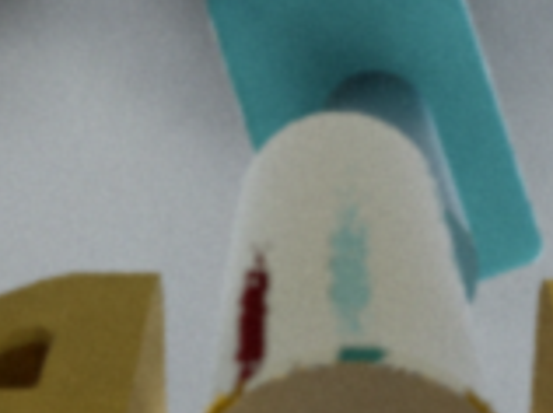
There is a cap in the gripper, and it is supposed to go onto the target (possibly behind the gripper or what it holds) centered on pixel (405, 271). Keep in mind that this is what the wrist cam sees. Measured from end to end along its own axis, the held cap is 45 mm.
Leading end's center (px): (339, 211)
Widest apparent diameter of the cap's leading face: 203 px
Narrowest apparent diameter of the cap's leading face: 198 px
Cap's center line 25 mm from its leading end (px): (345, 360)
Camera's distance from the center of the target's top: 12.6 cm
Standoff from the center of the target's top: 1.8 mm
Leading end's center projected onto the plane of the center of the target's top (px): (338, 203)
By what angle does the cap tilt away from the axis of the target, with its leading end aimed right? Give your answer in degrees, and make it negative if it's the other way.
1
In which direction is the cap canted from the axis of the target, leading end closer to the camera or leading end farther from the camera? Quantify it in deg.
0 degrees
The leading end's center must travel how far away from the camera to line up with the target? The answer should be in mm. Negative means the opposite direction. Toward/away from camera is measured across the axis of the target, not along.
5.0
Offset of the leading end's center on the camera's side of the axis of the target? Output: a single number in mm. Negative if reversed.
5.0
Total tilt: 1 degree
